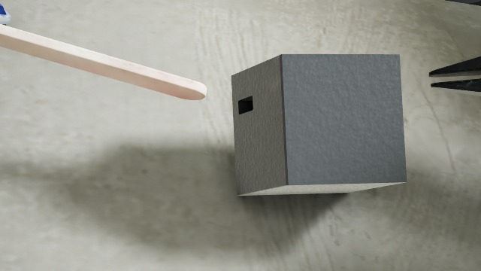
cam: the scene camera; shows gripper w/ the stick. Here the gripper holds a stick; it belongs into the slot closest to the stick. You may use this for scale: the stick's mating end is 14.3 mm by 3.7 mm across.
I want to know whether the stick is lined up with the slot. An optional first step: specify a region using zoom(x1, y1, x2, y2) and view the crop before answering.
zoom(70, 0, 310, 240)
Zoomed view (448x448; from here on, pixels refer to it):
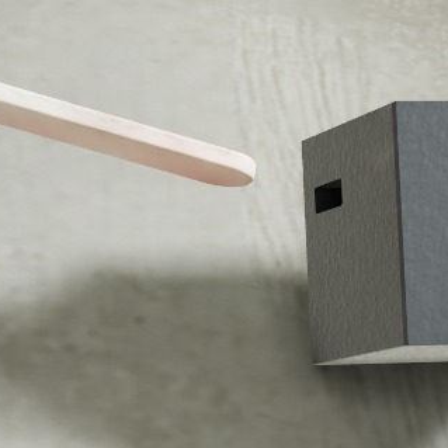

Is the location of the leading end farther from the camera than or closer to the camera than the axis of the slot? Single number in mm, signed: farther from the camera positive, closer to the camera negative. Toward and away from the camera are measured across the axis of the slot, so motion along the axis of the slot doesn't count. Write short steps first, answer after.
Leading end at (251, 176), slot at (328, 196)
Gap along the axis ≈ 16.9 mm
Pushed straight in, it lands at (332, 175)
Its miss has a component of 4.9 px closer to the camera
Scale that way ≈ 1.71 px/mm
Offset = 4.9 / 1.71 = 2.9 mm
Answer: -2.9

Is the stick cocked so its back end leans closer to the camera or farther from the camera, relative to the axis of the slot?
closer

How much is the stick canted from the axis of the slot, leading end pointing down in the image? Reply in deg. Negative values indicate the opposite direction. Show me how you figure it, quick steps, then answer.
Leading end at (251, 176)
30 mm back along its center line: (109, 135)
If it were straight, that would be at (102, 177)
The difference has a component of 41.4 px up in the image
At about 5.23 px/mm, that's 41.4 / 5.23 = 7.9 mm
Its back end leans asin(7.9 / 30) = 15° that way, so its leading end points down in the image
Answer: 15

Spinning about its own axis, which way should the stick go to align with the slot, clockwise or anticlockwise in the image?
It should go clockwise.

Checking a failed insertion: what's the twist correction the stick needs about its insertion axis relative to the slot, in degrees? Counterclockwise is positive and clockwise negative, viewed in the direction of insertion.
-5°
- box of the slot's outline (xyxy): [314, 177, 342, 214]
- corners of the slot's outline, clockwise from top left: (314, 188), (341, 177), (342, 205), (315, 214)
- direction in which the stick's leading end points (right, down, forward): [0.89, 0.25, 0.38]
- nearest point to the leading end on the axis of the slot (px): (246, 197)
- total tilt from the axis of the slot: 16°
